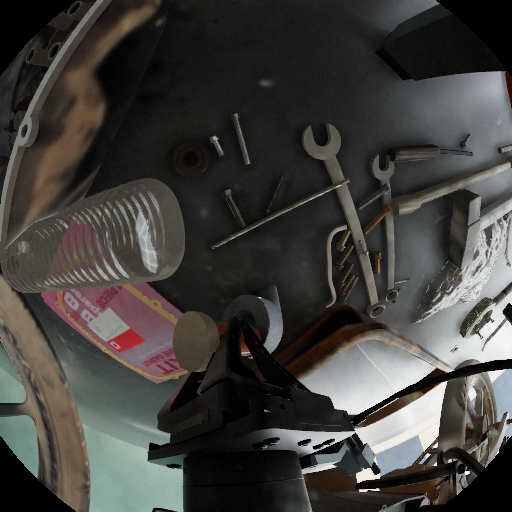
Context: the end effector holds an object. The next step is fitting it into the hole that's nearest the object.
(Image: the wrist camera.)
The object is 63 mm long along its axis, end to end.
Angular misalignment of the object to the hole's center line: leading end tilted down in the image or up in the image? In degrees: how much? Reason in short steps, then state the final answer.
Leading end at (249, 340)
50 mm back along its center line: (202, 339)
If it were straight, that would be at (201, 334)
The difference has a component of 4.5 px down in the image
At about 1.45 px/mm, that's 4.5 / 1.45 = 3.1 mm
Its tail end leans asin(3.1 / 50) = 4° that way, so its leading end points up in the image
Answer: Up, 4 deg
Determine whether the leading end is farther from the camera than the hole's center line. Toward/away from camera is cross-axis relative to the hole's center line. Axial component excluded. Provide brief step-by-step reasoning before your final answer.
Leading end at (249, 340), hole at (242, 325)
Gap along the axis ≈ 3.7 mm
Pushed straight in, it lands at (252, 340)
Its miss has a component of 11.6 px closer to the camera
Scale that way ≈ 0.86 px/mm
Offset = 11.6 / 0.86 = 13.5 mm
Answer: No
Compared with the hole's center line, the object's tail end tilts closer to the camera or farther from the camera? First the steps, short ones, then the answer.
If it were straight, the object would be seen about 41° from end-on
It's seen about 38° from end-on
Its tail end leans 41 - 38 = 3° closer to the camera, so its leading end points farther from the camera
Answer: Closer
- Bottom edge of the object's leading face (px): (247, 354)
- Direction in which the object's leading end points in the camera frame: [0.59, 0.30, 0.75]
